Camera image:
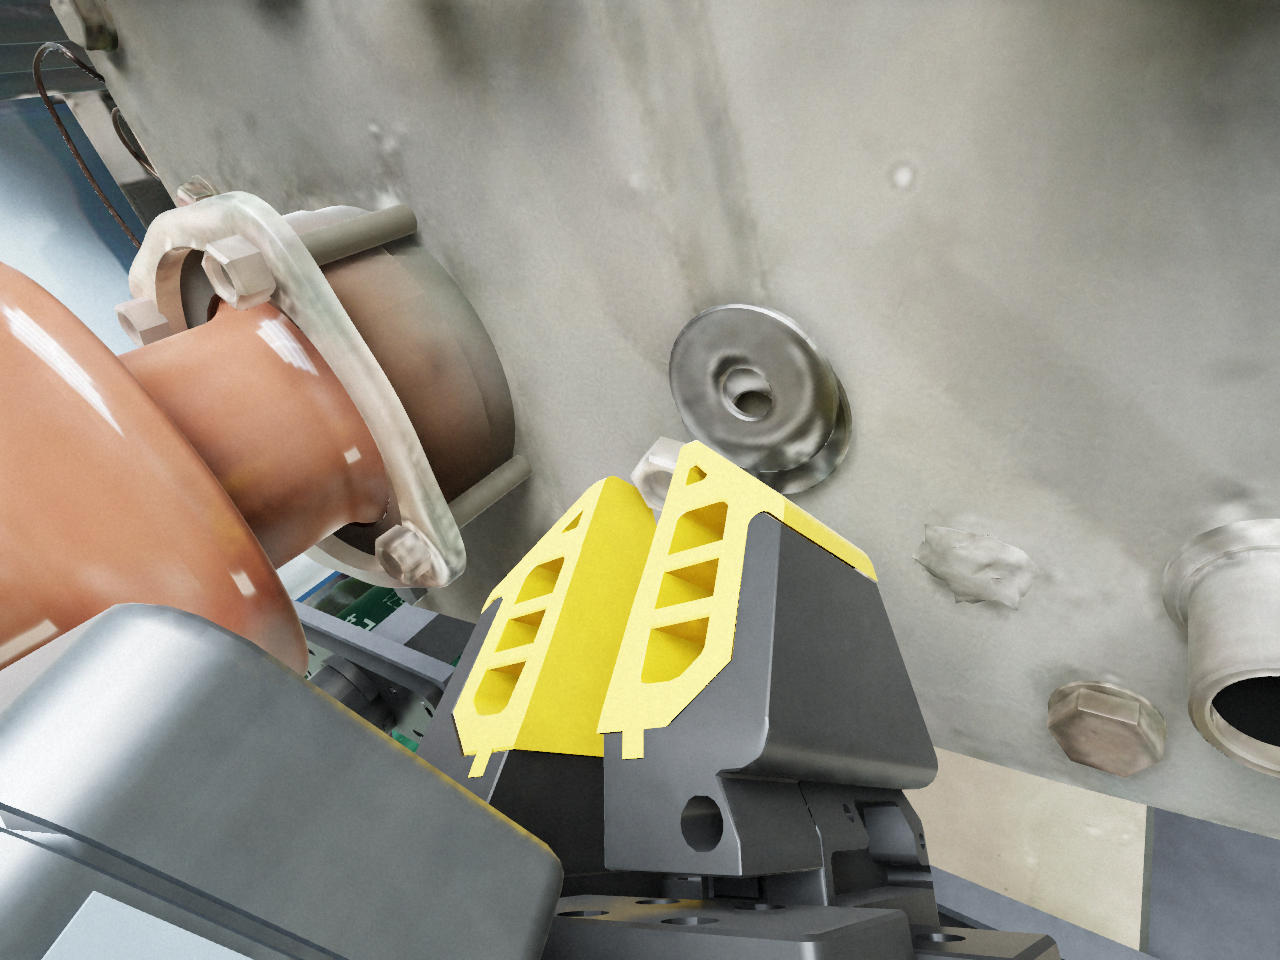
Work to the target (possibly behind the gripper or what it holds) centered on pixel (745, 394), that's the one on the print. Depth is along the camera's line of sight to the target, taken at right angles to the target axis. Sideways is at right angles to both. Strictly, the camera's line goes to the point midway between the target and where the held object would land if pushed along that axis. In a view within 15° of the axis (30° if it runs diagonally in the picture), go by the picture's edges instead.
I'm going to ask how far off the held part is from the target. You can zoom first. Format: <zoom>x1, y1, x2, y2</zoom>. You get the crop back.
<zoom>620, 210, 930, 520</zoom>
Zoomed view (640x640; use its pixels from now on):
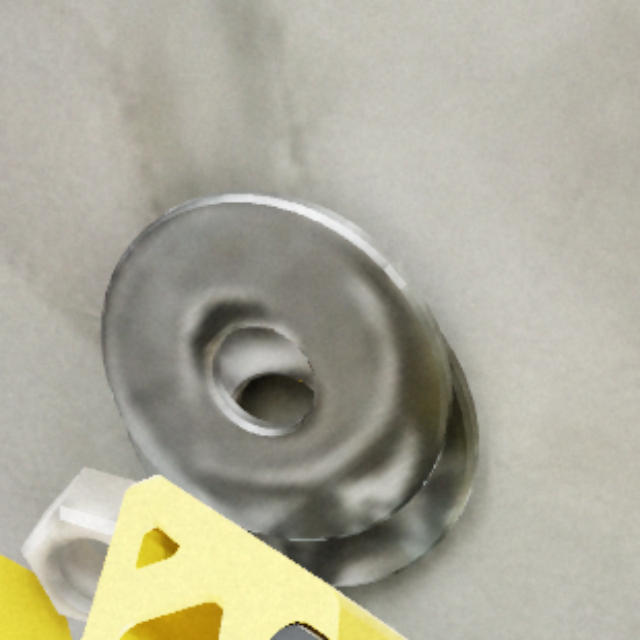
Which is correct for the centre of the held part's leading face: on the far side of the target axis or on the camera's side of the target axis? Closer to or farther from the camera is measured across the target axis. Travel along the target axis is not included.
far side
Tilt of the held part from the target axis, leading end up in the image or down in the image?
up
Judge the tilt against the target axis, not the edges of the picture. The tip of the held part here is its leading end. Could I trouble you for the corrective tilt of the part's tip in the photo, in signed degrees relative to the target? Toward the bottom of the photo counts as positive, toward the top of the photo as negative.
+10°
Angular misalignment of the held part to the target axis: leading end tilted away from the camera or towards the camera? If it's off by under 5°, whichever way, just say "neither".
neither
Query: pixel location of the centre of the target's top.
[260, 381]
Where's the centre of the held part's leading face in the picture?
[121, 532]
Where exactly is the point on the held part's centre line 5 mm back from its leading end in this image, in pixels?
[104, 562]
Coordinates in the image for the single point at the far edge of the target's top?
[162, 479]
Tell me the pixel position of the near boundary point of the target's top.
[381, 259]
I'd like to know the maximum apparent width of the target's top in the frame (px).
381 px
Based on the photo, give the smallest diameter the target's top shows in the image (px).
309 px
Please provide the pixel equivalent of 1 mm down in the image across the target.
8.7
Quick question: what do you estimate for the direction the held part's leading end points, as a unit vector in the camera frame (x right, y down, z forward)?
[0.40, -0.63, 0.67]
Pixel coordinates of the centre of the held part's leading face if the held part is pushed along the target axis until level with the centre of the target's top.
[231, 422]
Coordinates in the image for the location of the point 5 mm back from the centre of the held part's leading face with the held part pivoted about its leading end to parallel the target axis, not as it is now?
[96, 557]
